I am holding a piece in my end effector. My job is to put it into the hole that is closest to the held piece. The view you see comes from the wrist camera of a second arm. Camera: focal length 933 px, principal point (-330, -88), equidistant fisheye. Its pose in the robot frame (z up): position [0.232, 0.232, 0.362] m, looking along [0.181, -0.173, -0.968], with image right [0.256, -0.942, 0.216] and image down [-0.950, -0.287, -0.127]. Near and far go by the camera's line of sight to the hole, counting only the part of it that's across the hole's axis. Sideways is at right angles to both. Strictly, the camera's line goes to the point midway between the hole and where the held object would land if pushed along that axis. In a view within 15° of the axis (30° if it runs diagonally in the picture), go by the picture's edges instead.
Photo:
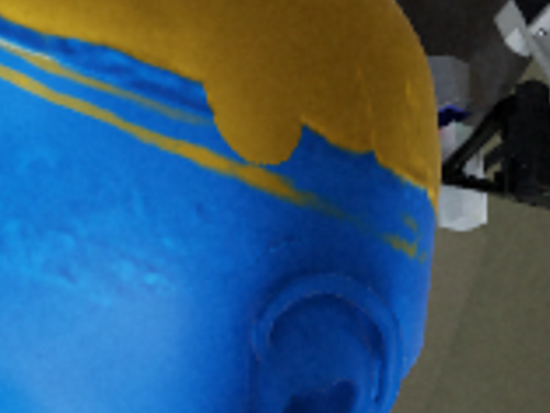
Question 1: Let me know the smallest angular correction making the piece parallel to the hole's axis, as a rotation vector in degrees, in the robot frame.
[3, 6, 6]
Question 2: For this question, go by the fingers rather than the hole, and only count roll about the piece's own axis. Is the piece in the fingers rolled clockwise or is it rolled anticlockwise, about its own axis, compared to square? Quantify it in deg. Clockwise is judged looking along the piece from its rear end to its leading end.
Hard to tell from this view: probably between 14 degrees clockwise and 26 degrees anticlockwise. A closer look or another angle would help.
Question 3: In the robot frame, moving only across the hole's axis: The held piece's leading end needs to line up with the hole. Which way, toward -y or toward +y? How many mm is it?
Hard to tell from this view: somewhere between 9.0 mm -y and 13.0 mm +y. I'd look again from closer, or from another side.
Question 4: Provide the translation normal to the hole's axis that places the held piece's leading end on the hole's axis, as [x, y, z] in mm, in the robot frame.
[-2.1, 1.8, -4.6]
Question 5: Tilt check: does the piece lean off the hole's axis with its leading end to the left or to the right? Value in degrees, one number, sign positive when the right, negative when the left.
+8
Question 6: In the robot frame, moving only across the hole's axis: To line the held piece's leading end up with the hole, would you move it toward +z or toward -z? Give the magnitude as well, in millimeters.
Can't tell exactly from this view: probably between 11.0 mm -z and 2.0 mm +z. I'd look again from closer, or from another side.
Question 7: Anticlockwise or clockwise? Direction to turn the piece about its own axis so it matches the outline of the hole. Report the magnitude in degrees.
Unclear from this view: probably between 17 degrees clockwise and 22 degrees anticlockwise. I'd look again from closer, or from another side.
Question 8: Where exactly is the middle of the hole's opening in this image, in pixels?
(445, 118)
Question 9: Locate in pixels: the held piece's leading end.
(455, 131)
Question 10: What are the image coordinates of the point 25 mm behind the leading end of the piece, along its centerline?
(457, 165)
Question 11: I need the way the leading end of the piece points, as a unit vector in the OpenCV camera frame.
[0.28, -0.82, 0.50]
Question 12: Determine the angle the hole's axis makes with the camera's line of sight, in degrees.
71
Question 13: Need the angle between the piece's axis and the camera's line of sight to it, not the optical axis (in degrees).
69
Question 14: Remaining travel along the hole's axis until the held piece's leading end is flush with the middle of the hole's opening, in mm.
Can't tell exactly from this far: about 0 to 45 mm. A closer look would settle it.
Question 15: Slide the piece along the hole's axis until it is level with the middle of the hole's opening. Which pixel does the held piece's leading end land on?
(451, 115)
